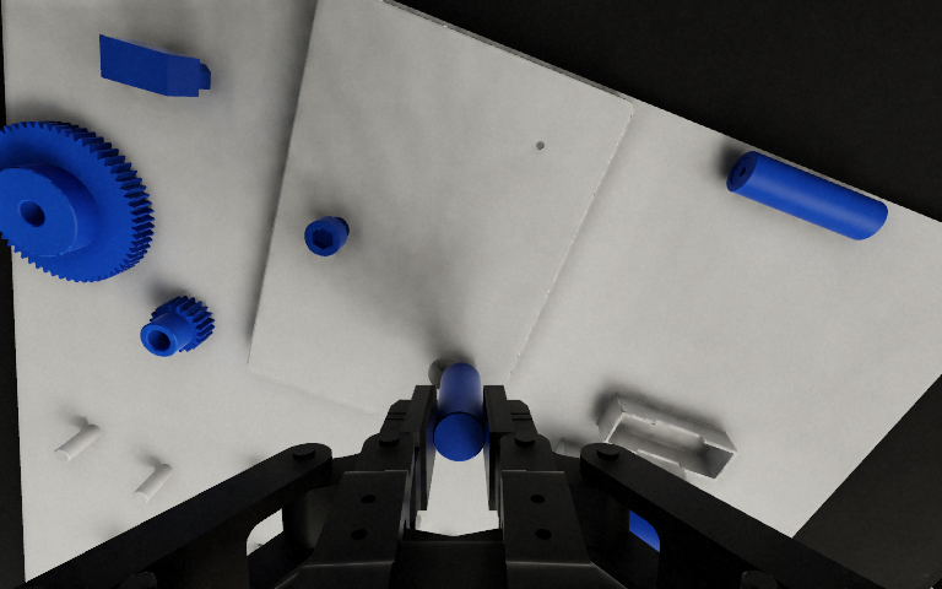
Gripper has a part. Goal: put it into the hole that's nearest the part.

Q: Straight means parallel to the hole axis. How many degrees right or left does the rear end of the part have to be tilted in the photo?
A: 2° left.
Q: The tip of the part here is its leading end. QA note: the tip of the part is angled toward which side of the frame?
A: Left
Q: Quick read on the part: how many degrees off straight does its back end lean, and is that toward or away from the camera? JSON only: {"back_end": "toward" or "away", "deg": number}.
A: {"back_end": "toward", "deg": 14}
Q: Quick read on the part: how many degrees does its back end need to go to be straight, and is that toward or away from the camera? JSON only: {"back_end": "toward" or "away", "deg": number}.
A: {"back_end": "away", "deg": 14}
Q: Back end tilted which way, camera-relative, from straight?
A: Toward the camera.
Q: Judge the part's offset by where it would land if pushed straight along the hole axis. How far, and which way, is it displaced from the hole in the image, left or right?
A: 5.5 mm right
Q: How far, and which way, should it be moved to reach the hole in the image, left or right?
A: 5.5 mm left
